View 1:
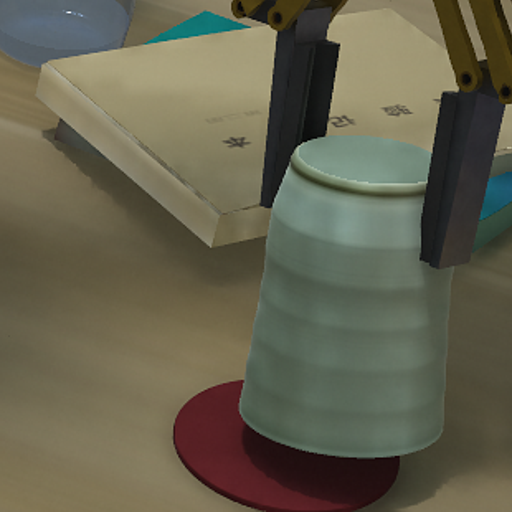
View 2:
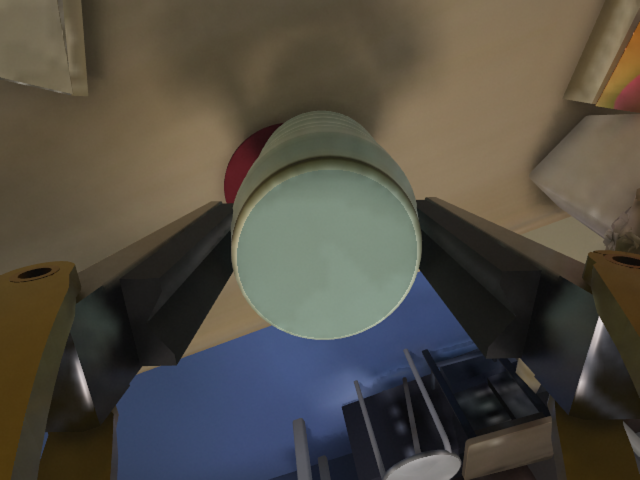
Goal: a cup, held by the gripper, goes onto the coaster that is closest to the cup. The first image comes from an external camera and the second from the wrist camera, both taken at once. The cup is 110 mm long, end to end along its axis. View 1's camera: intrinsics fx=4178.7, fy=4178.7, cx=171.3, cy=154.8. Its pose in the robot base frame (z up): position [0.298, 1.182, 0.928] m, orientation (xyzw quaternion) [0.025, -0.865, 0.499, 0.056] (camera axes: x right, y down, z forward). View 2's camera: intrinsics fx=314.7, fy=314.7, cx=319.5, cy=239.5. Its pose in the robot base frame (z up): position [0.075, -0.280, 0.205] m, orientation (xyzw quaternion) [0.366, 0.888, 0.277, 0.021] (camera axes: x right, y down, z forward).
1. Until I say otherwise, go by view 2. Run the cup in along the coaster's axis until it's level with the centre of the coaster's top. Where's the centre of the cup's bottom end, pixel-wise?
(316, 174)
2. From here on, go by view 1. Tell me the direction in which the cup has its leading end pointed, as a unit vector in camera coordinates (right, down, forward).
[-0.11, 0.94, 0.32]
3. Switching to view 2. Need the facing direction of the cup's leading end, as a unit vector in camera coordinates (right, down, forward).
[-0.03, -0.39, 0.92]
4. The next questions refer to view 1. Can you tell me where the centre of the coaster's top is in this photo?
(286, 442)
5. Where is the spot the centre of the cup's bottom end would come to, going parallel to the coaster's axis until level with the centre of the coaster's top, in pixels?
(335, 448)
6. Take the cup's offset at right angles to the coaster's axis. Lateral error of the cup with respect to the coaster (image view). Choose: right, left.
Right
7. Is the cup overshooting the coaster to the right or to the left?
right
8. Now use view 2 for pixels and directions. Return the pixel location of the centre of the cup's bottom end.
(320, 181)
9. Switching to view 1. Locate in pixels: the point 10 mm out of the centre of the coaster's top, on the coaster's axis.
(290, 421)
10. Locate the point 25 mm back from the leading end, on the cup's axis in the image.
(348, 361)
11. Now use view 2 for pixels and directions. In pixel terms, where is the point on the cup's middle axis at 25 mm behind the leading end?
(321, 191)
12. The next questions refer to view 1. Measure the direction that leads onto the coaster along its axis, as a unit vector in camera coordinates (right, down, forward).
[-0.12, 0.86, 0.50]
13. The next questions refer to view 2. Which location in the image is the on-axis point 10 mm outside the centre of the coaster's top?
(296, 199)
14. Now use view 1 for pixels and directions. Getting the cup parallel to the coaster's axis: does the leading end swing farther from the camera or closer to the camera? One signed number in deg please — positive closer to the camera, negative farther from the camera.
-11
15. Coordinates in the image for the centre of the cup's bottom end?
(340, 419)
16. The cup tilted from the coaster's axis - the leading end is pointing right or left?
Right
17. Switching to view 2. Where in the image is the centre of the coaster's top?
(294, 193)
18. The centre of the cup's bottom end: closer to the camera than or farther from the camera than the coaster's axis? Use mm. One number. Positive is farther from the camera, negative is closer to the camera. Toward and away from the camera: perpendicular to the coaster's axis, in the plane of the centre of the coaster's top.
-7.3
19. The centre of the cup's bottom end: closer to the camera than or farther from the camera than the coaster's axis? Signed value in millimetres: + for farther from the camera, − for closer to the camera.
-7.3
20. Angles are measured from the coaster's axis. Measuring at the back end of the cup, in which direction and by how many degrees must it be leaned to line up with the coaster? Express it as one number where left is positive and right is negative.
-5°
